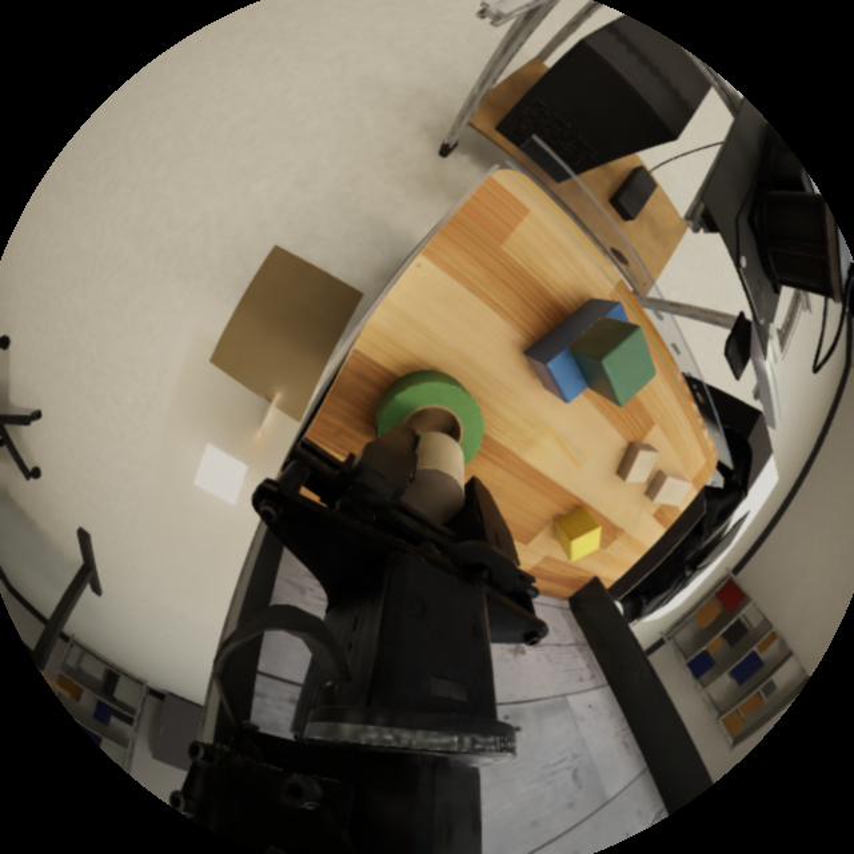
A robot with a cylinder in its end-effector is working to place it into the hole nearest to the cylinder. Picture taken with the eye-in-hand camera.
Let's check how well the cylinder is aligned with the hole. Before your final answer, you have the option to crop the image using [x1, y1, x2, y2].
[360, 380, 510, 530]
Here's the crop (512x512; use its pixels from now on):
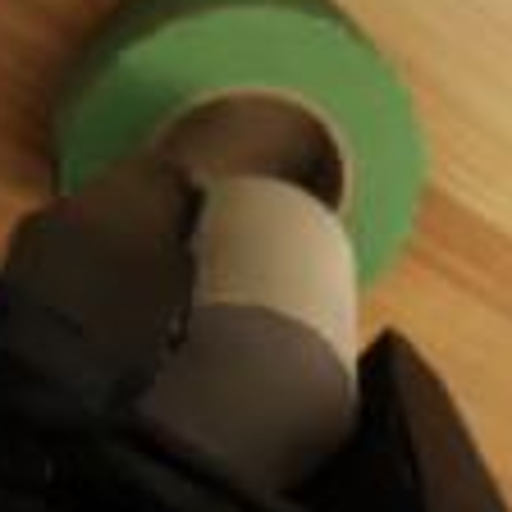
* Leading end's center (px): [248, 269]
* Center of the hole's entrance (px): [243, 188]
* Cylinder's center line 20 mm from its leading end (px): [237, 354]
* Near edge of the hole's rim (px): [214, 98]
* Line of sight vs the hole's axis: 28 degrees
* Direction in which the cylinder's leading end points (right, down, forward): [0.08, -0.44, 0.90]
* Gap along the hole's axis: 18 mm
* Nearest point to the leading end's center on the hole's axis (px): [264, 246]
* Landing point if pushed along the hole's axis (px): [229, 209]
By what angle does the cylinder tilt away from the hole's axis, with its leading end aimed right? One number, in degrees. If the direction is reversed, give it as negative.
+13
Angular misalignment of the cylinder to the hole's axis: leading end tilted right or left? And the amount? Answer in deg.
13 degrees right
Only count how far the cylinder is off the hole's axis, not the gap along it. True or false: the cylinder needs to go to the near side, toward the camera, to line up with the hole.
True
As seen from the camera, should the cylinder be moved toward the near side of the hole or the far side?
near
